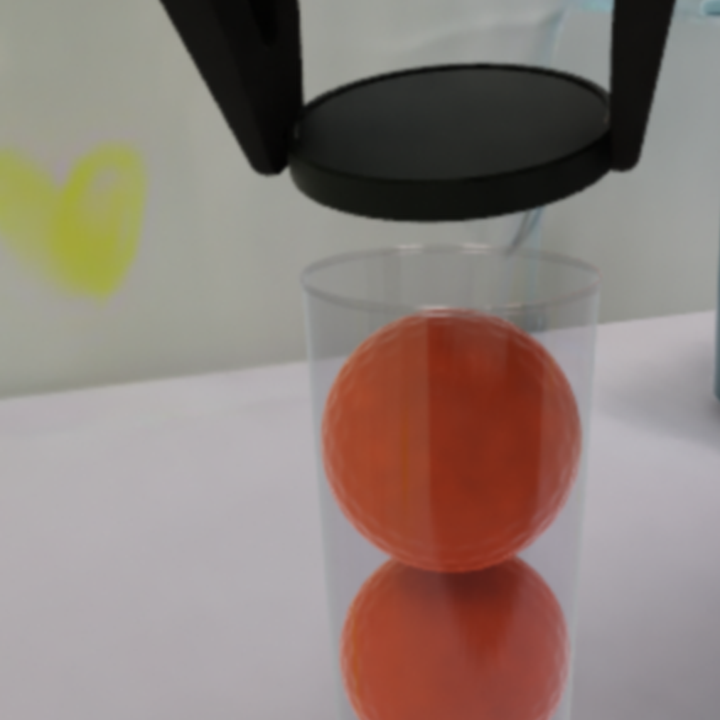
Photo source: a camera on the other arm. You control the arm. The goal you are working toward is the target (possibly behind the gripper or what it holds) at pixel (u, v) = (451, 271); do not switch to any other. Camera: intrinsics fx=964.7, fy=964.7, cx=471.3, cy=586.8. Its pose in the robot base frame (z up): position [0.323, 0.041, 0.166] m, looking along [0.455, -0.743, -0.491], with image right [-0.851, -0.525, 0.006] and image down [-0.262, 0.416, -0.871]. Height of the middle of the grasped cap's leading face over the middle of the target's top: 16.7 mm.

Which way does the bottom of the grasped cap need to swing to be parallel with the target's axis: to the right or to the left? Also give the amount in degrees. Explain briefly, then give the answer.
Bottom at [453, 152]
10 mm back along its center line: [448, 76]
If it were straight, that would be at [453, 73]
The difference has a component of 4.9 px to the left
At about 7.27 px/mm, that's 4.9 / 7.27 = 0.7 mm
Its back end leans asin(0.7 / 10) = 4° that way, so its bottom points to the right
Answer: 4 deg left
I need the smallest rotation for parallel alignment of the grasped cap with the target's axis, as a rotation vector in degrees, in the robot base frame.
[14, 5, 0]
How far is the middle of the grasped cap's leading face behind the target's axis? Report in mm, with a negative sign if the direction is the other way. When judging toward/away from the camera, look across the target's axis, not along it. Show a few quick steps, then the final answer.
Bottom at [453, 152], target at [451, 271]
Gap along the axis ≈ 16.7 mm
Pushed straight on, it lands at [454, 271]
Its miss has a component of 0.6 px toward the viewer
Scale that way ≈ 1.35 px/mm
Offset = 0.6 / 1.35 = 0.4 mm
Answer: -0.4
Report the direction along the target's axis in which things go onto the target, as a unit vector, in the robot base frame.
[0.00, 0.00, -1.00]
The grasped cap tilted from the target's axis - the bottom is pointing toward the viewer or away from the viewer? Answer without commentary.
away
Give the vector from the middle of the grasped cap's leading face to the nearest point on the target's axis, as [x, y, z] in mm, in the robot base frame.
[0.6, -0.2, 0.0]
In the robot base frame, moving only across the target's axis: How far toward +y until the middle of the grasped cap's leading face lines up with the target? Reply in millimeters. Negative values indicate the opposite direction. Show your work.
Move to the right ≈ -0.4 mm, along [-0.84, -0.54, 0.00]
Move away from the viewer ≈ 0.5 mm, along [0.54, -0.84, 0.00]
y: -0.4 × -0.54 + 0.5 × -0.84 = -0.2 mm
Answer: -0.2
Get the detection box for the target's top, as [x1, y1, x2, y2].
[299, 243, 604, 307]
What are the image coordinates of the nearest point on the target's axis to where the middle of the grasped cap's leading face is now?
[451, 151]
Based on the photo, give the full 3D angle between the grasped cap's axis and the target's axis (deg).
15
